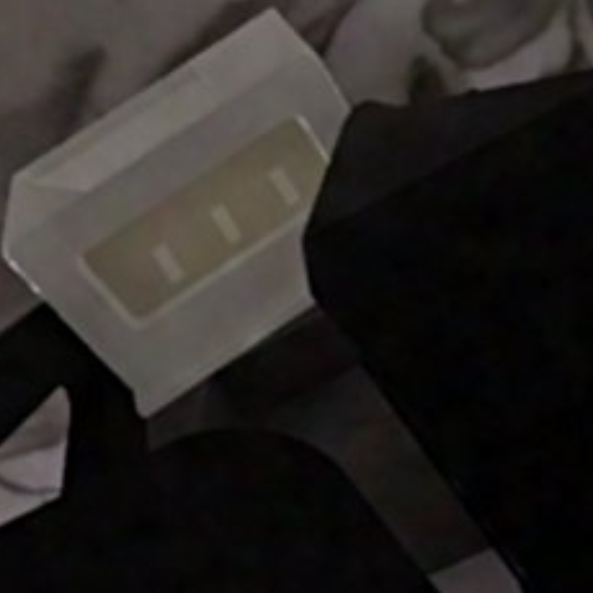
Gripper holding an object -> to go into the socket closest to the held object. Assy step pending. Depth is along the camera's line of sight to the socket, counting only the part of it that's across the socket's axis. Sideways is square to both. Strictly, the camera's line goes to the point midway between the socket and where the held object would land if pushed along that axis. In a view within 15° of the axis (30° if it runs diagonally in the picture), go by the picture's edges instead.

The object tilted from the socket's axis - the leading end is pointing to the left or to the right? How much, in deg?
left, 0.3°

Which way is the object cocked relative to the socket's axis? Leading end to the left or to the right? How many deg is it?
left, 0.3°

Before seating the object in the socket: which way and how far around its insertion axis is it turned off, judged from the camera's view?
counterclockwise 13.8°

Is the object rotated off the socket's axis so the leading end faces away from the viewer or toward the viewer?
away

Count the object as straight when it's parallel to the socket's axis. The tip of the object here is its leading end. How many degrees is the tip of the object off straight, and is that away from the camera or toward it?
8.0°, away from the camera

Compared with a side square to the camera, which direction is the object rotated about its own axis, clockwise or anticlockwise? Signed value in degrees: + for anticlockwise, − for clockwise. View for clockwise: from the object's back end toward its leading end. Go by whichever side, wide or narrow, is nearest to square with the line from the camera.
-9.2

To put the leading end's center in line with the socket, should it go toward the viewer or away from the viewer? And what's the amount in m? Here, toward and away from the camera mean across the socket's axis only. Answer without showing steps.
toward, 0.0062 m

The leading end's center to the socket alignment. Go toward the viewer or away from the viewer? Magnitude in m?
toward, 0.0062 m

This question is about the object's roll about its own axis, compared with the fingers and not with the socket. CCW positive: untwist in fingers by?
-12.2°

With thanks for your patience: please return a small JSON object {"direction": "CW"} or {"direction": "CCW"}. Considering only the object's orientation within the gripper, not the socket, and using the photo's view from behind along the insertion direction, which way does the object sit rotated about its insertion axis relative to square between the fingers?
{"direction": "CCW"}

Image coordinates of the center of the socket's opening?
[335, 367]

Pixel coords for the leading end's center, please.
[267, 278]

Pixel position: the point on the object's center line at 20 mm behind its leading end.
[199, 188]

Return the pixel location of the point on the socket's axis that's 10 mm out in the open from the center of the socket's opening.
[301, 322]

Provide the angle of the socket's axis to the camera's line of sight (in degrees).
55.3°

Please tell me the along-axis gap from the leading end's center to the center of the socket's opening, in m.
0.0163 m

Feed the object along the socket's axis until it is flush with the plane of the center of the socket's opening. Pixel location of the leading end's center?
[322, 348]

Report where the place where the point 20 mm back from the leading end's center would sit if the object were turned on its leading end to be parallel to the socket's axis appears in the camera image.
[194, 182]
